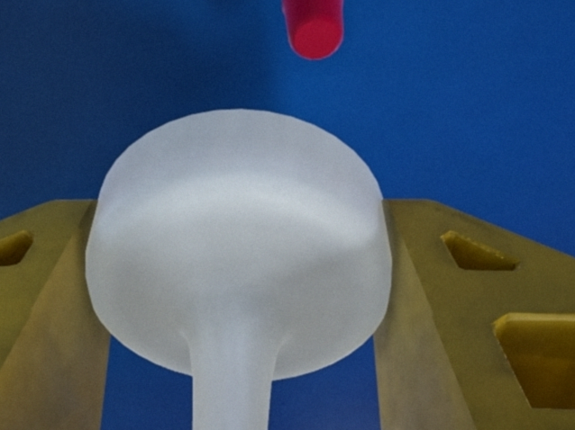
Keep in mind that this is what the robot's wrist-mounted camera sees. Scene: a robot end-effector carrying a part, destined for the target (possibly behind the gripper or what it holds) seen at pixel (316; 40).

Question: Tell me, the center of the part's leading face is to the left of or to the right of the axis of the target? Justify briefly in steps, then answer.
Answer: Leading end at (238, 225), target at (316, 40)
Gap along the axis ≈ 27.6 mm
Pushed straight on, it lands at (241, 82)
Its miss has a component of 76.1 px to the left
Scale that way ≈ 7.43 px/mm
Offset = 76.1 / 7.43 = 10.2 mm
So: Left

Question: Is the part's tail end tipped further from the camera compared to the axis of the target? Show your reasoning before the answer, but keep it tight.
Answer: If it were straight, the part would be seen about 46° from end-on
It's seen about 44° from end-on
Its tail end leans 46 - 44 = 2° nearer to the camera, so its leading end points further from the camera
So: No

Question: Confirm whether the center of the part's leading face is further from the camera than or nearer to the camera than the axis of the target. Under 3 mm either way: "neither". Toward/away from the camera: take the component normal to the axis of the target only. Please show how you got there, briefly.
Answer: Leading end at (238, 225), target at (316, 40)
Gap along the axis ≈ 27.6 mm
Pushed straight on, it lands at (241, 82)
Its miss has a component of 37.2 px further from the camera
Scale that way ≈ 6.31 px/mm
Offset = 37.2 / 6.31 = 5.9 mm
So: Further
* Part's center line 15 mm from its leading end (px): (234, 330)
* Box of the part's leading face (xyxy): [99, 107, 383, 314]
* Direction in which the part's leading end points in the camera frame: [0.08, -0.71, 0.70]
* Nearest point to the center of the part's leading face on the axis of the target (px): (331, 182)
